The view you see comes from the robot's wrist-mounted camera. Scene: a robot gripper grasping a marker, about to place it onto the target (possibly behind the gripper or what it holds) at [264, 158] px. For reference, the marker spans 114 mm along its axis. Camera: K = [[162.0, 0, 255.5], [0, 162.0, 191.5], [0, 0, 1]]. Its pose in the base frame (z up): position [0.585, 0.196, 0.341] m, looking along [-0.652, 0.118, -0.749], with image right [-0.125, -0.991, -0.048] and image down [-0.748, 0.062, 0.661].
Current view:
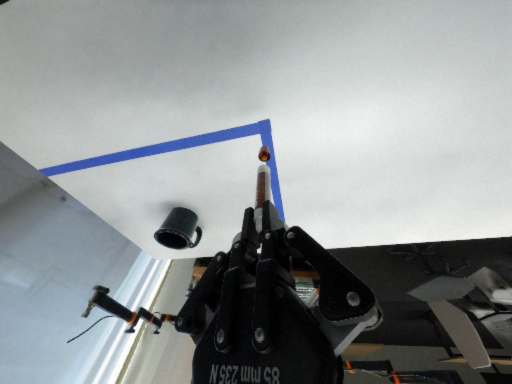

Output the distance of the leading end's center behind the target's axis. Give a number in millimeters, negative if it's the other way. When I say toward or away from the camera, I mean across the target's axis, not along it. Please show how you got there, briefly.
Leading end at (263, 169), target at (264, 158)
Gap along the axis ≈ 28.8 mm
Pushed straight on, it lands at (264, 159)
Its miss has a component of 1.1 px away from the viewer
Scale that way ≈ 0.58 px/mm
Offset = 1.1 / 0.58 = 1.9 mm
Answer: 1.9
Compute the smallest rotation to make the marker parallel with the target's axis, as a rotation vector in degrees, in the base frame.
[0, -1, 0]
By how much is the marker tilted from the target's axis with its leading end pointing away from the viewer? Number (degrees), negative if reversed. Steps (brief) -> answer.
If it were straight, the marker would be seen about 34° from end-on
It's seen about 33° from end-on
Its tail end leans 34 - 33 = 1° toward the viewer, so its leading end points away from the viewer
Answer: 1
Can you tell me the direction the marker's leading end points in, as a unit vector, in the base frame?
[-0.01, 0.00, -1.00]
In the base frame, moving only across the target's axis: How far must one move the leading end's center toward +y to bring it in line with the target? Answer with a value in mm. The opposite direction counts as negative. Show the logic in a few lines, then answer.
Move to the right ≈ 0.3 mm, along [-0.11, -0.99, 0.00]
Move away from the viewer ≈ -1.9 mm, along [-0.99, 0.11, 0.00]
y: 0.3 × -0.99 + -1.9 × 0.11 = -0.5 mm
Answer: -0.5
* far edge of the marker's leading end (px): (263, 175)
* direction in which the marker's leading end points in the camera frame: [0.05, -0.65, 0.76]
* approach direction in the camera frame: [0.05, -0.66, 0.75]
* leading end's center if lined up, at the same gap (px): (264, 168)
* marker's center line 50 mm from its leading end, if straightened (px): (263, 193)
